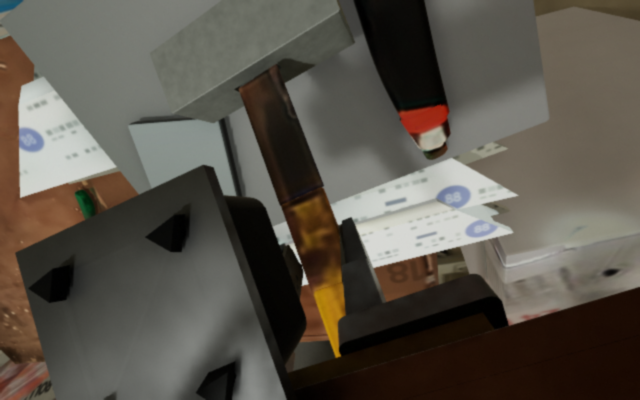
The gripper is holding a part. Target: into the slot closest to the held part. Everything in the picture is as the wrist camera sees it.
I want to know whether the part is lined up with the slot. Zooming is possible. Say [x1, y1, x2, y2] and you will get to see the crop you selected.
[130, 0, 370, 240]
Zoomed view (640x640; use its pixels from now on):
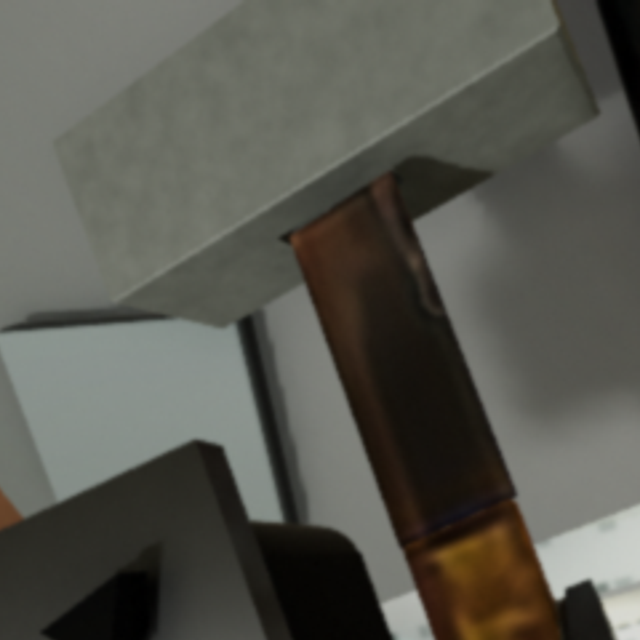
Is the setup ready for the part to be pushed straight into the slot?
No. Swing the part's tail end 7 degrees further from the camera, pivoting on its leading end. Shift the part 1.31 cm further from the camera. Then guide it straight in.
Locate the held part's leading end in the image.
(339, 205)
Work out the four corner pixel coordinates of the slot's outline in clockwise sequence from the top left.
(276, 238), (391, 170), (405, 181), (294, 246)
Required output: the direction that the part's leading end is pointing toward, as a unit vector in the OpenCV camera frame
[-0.35, -0.92, 0.16]
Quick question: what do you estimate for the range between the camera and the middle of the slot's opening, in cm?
17.1 cm
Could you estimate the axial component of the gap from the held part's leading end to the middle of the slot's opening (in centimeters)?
0.57
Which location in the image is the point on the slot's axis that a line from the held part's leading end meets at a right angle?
(350, 236)
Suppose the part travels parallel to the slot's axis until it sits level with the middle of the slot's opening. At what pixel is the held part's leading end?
(328, 176)
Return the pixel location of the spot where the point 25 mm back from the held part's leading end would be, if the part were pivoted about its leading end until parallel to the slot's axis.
(388, 332)
